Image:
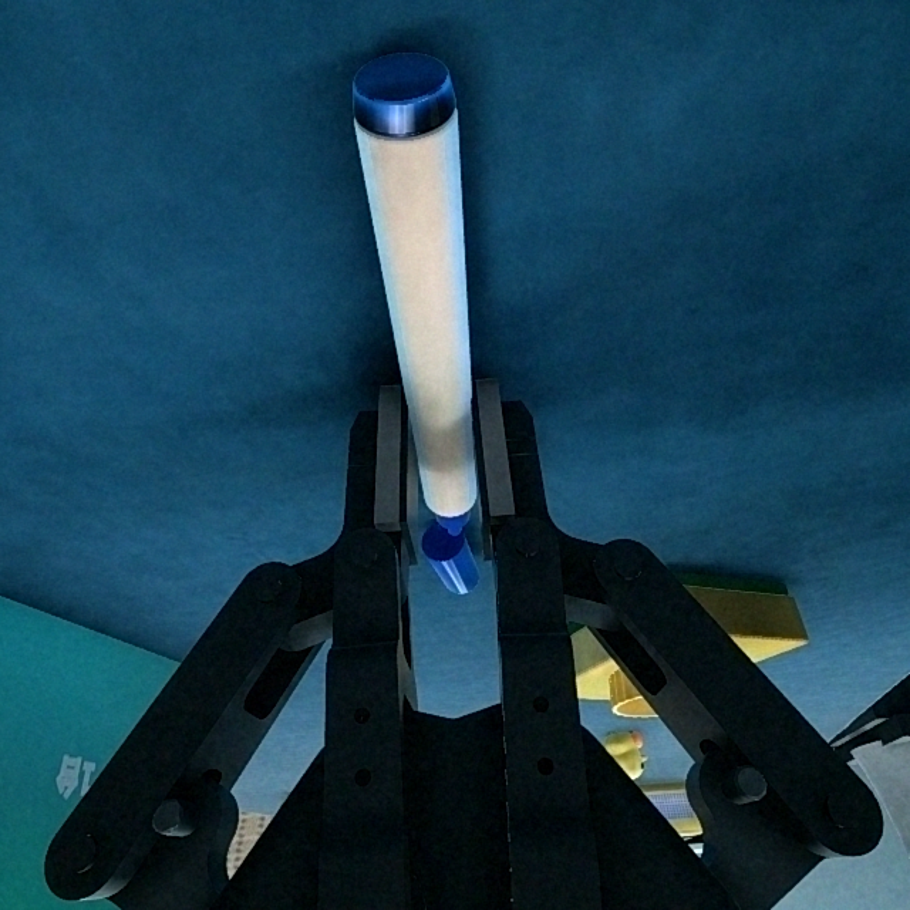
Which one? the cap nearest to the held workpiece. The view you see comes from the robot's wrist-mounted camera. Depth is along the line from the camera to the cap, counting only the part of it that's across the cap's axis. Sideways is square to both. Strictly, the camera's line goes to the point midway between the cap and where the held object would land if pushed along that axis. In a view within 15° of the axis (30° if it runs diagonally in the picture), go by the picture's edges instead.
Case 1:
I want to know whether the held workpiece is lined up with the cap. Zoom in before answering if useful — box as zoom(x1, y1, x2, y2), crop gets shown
zoom(380, 460, 530, 610)
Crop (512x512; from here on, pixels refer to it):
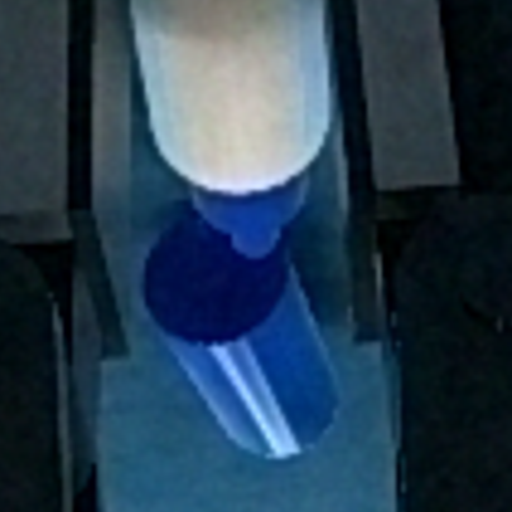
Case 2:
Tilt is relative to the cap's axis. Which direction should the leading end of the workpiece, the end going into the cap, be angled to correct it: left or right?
right
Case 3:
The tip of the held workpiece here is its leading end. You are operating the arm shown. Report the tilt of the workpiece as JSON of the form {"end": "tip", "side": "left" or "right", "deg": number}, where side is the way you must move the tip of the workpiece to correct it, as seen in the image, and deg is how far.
{"end": "tip", "side": "right", "deg": 8}
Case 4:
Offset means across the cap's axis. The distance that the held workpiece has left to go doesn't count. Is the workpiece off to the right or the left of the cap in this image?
The right
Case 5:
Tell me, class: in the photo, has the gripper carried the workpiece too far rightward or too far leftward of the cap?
It has carried it too far rightward.
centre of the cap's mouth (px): (214, 275)
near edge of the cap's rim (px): (242, 332)
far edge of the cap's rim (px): (187, 220)
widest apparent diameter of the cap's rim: 140 px
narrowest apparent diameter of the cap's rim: 123 px
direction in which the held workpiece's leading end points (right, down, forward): [0.05, 0.55, 0.83]
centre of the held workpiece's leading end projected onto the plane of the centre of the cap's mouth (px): (269, 268)
